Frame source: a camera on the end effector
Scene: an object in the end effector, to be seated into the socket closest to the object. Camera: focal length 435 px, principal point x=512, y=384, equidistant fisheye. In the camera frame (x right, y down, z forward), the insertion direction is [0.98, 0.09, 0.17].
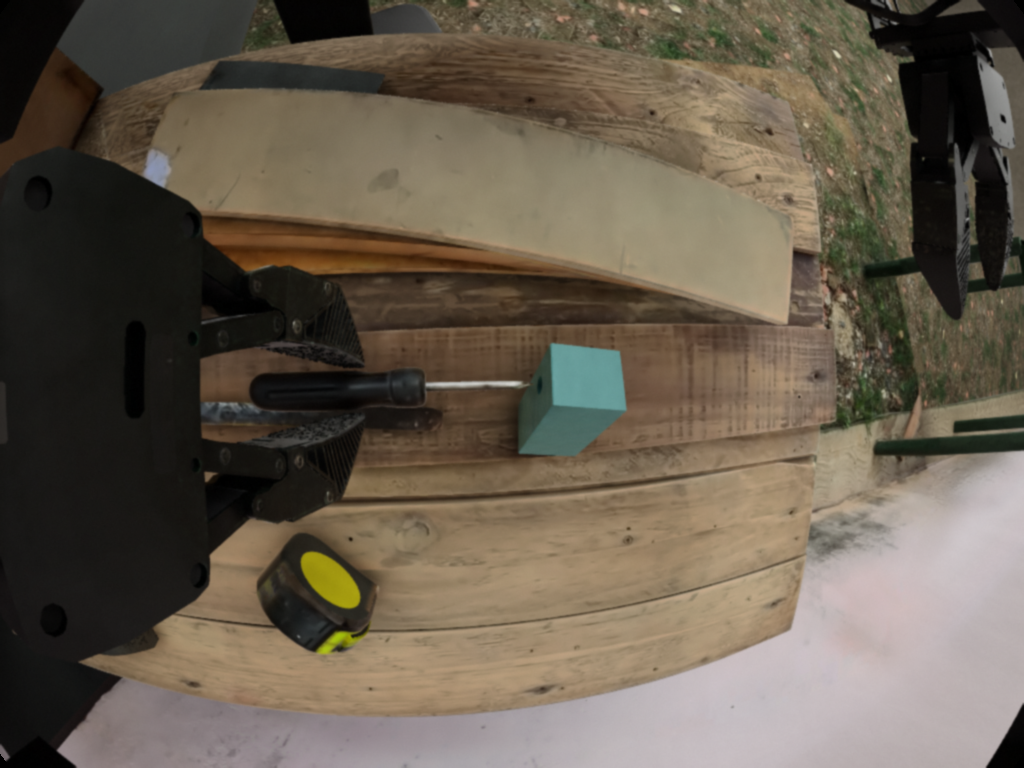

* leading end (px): x=533, y=384
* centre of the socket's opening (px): x=539, y=385
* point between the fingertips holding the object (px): x=352, y=390
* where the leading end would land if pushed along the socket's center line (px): x=537, y=384

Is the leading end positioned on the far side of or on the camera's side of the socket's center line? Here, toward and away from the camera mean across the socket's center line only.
far side

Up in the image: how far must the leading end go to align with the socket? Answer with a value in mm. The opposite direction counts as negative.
-0.2

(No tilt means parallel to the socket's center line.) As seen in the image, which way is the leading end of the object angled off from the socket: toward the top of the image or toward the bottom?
top

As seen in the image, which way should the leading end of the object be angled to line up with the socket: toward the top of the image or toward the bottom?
bottom
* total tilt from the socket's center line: 6°
